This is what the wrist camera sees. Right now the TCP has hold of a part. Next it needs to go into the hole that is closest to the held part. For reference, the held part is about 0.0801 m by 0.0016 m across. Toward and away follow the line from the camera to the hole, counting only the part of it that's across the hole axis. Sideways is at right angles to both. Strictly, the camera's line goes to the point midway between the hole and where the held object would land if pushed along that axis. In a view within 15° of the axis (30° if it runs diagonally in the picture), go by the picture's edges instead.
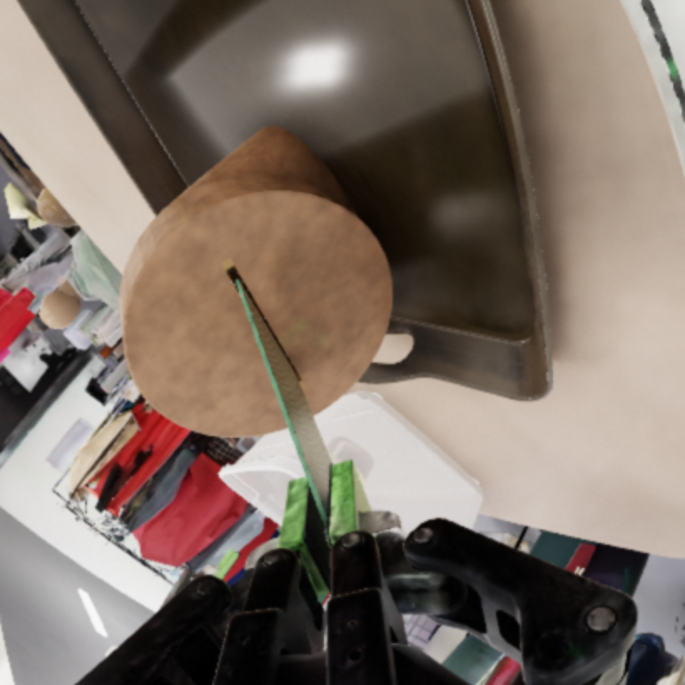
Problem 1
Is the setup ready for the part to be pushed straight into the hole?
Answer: No. Tilt the part's tail end 7 degrees to the right and 10 degrees toward the viewer, pivoting on its leading end. Shift the part 3 mm away from the viewer. Then push it straight in.
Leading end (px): [269, 333]
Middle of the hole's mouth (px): [267, 330]
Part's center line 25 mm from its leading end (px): [283, 370]
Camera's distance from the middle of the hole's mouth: 25.2 cm
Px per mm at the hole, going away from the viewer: 1.6
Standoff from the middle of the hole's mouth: 7 mm
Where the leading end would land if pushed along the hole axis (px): [265, 326]
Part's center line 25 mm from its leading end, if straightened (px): [285, 361]
